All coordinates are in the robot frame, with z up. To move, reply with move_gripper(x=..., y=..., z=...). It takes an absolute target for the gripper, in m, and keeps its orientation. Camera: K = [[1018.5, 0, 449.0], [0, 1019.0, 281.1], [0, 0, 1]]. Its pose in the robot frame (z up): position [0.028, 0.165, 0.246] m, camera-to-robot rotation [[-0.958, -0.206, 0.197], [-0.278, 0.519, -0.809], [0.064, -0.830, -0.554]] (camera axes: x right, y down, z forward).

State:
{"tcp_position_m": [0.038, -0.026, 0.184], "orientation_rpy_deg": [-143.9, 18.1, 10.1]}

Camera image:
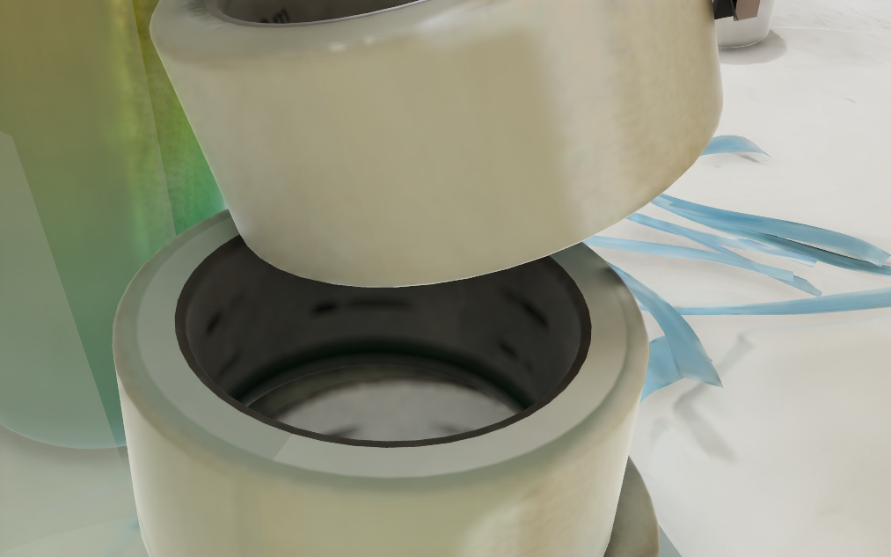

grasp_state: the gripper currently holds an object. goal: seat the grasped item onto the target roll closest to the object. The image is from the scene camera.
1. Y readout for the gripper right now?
-0.026 m
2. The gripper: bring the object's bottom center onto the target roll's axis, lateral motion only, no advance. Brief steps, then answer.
Now at [0.038, -0.026, 0.184]
Move by [0.005, 0.039, 0.000]
x: 0.038 + 0.005 = 0.043
y: -0.026 + 0.039 = 0.013
z: 0.184 + 0.000 = 0.184
=> move_gripper(x=0.043, y=0.013, z=0.184)
